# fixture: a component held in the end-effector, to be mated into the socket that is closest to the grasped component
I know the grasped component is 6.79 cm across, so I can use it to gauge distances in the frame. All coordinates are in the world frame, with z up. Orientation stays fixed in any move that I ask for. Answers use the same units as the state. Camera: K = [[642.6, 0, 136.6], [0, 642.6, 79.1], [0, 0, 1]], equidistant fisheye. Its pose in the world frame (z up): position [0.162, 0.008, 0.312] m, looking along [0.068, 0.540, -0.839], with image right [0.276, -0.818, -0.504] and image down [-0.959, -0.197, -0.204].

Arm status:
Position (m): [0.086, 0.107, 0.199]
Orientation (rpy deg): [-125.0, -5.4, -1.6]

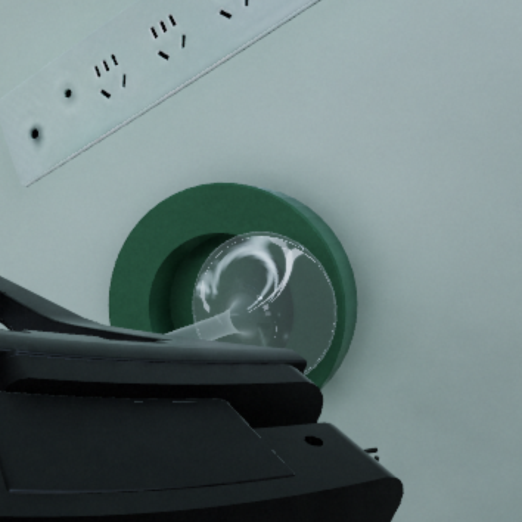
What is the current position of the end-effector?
[0.086, 0.107, 0.199]

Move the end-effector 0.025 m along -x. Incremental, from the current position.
[-0.025, 0.000, 0.000]
